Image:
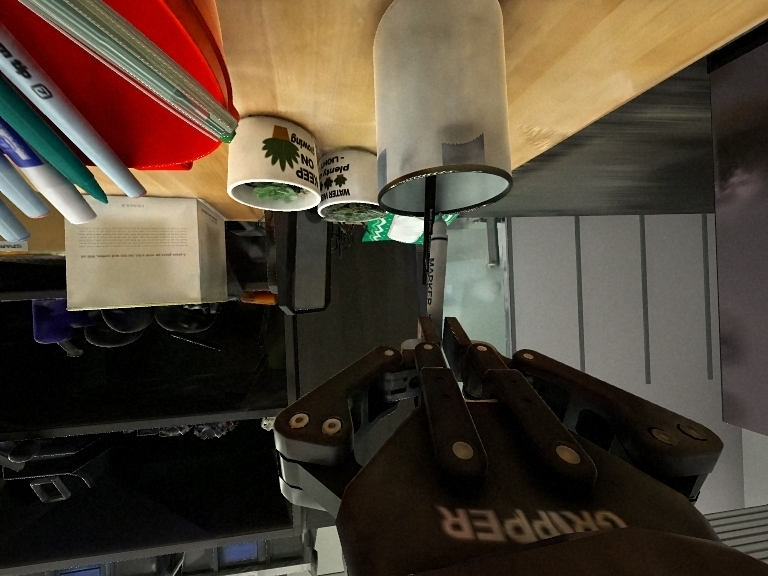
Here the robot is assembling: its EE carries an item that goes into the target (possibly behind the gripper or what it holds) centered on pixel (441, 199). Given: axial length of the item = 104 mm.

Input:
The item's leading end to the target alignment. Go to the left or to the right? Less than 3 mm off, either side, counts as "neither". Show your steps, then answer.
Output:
Leading end at x=440, y=212, target at x=441, y=199
Gap along the axis ≈ 2.9 mm
Pushed straight in, it lands at x=440, y=208
Its miss has a component of 2.2 px to the left
Scale that way ≈ 1.69 px/mm
Offset = 2.2 / 1.69 = 1.3 mm
So: neither
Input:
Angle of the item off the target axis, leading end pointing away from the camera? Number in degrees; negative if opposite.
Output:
2
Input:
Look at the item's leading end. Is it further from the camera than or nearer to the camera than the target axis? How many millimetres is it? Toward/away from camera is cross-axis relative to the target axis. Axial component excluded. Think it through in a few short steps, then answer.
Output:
Leading end at x=440, y=212, target at x=441, y=199
Gap along the axis ≈ 2.9 mm
Pushed straight in, it lands at x=440, y=208
Its miss has a component of 8.7 px further from the camera
Scale that way ≈ 0.51 px/mm
Offset = 8.7 / 0.51 = 17.1 mm
So: Further, 17.1 mm
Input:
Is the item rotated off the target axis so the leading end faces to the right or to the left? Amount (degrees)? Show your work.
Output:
Leading end at x=440, y=212
50 mm back along its center line: x=436, y=290
If it were straight, that would be at x=444, y=290
The difference has a component of 7.3 px to the left
At about 1.61 px/mm, that's 7.3 / 1.61 = 4.5 mm
Its rear end leans asin(4.5 / 50) = 5° that way, so its leading end points to the right
So: Right, 5 deg
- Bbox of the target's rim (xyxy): [382, 171, 508, 216]
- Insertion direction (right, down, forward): [-0.05, -1.00, 0.01]
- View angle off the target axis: 72 deg
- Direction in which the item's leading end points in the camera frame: [0.05, -1.00, 0.02]
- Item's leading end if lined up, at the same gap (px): x=442, y=204
